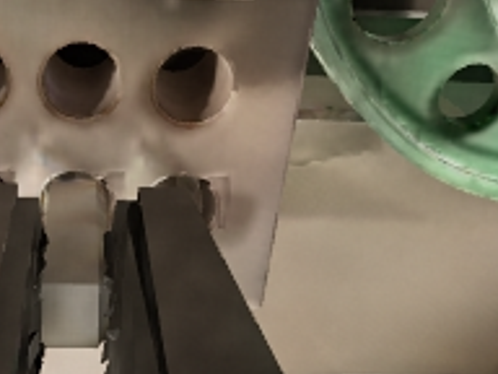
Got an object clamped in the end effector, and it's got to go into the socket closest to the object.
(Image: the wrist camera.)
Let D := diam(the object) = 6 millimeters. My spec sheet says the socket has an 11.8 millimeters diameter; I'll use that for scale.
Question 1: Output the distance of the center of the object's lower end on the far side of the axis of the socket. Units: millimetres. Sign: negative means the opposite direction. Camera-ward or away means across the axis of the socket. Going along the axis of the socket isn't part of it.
4
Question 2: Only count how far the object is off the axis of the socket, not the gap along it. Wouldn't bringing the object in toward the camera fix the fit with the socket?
Yes
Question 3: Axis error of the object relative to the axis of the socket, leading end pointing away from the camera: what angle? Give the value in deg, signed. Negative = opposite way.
5
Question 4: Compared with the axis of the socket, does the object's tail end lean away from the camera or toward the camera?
Toward
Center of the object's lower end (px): [77, 203]
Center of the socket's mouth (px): [80, 82]
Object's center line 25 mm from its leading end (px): [74, 307]
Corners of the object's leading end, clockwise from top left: [51, 177], [104, 178], [103, 227], [51, 227]
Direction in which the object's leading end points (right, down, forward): [0.00, -0.40, 0.91]
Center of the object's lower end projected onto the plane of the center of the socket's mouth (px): [81, 108]
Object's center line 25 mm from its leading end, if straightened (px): [72, 328]
